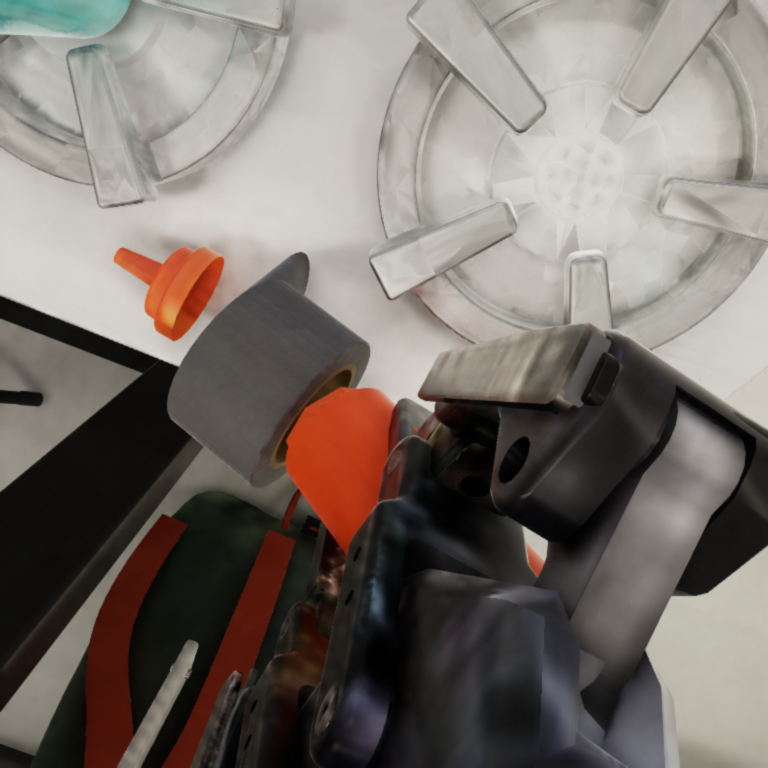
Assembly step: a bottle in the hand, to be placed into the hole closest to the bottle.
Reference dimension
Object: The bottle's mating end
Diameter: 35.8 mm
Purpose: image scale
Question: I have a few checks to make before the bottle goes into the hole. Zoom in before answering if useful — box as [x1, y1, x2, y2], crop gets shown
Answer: [160, 250, 410, 500]
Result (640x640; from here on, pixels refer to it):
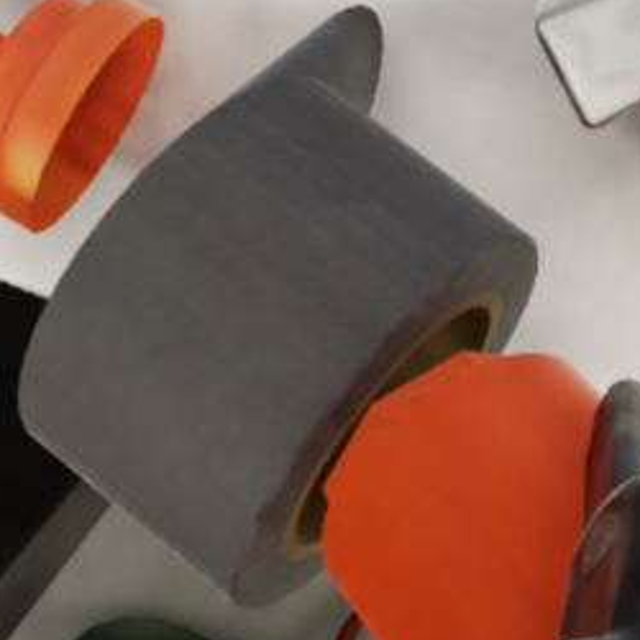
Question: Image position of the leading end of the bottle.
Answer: (440, 452)
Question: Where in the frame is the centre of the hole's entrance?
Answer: (396, 426)
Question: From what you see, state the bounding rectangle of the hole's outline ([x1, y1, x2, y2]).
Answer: [296, 306, 490, 545]
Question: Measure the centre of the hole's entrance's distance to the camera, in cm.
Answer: 20.8 cm
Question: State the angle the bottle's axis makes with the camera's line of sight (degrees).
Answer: 55°
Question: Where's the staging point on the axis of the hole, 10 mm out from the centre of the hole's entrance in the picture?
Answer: (458, 475)
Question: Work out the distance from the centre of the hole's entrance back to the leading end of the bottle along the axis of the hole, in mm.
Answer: 10.4 mm
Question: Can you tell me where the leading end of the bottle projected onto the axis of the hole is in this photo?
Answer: (460, 477)
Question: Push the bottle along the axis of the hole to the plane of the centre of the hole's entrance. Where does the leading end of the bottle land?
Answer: (369, 397)
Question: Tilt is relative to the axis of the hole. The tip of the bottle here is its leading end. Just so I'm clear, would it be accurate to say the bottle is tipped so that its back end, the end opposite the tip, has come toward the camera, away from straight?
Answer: Yes
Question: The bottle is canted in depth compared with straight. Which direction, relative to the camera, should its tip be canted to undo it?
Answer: Toward the camera
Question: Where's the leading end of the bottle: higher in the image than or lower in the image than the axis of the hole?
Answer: Higher
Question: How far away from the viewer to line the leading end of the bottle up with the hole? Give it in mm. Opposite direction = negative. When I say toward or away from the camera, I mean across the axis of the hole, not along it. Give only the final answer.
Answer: 19.5
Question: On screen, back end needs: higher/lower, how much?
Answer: Higher, 11°
